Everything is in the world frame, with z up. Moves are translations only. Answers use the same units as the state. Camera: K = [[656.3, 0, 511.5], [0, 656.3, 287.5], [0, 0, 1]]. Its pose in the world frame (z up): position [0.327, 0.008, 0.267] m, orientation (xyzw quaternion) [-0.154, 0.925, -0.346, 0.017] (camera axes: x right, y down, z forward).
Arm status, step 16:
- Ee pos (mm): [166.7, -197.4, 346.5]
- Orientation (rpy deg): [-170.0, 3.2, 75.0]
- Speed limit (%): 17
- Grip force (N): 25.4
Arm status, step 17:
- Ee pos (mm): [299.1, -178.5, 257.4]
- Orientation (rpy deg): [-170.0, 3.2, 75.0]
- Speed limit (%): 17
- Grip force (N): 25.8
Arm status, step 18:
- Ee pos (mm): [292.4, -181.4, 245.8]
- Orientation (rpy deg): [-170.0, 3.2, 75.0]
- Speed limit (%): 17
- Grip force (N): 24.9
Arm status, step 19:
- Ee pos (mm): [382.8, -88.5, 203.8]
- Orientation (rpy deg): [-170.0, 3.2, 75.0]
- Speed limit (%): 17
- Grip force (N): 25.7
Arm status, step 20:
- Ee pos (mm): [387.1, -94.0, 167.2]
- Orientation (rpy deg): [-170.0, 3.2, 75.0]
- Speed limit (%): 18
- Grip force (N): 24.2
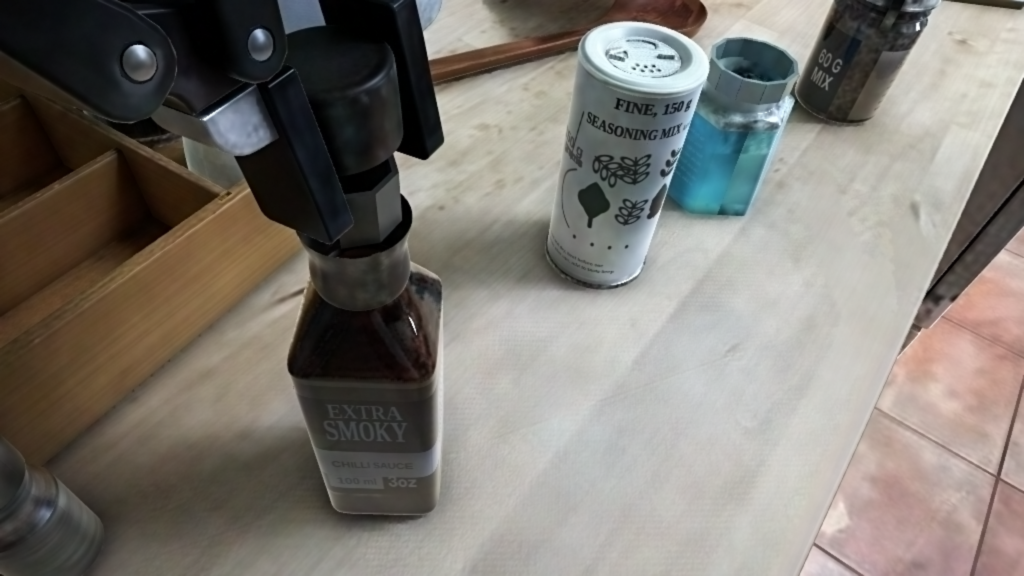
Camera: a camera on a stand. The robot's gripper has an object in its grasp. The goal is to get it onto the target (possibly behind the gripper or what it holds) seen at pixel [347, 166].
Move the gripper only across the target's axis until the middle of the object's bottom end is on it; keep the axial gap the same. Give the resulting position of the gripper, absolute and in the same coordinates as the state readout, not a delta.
[383.6, -88.9, 167.2]

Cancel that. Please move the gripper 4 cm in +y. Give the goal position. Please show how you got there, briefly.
Now at [387.1, -94.0, 167.2]
Move by [0.0, 40.0, 0.0]
x: 387.1 + 0.0 = 387.1
y: -94.0 + 40.0 = -54.0
z: 167.2 + 0.0 = 167.2
Answer: [387.1, -54.0, 167.2]

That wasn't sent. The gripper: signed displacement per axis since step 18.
[94.7, 87.4, -78.6]
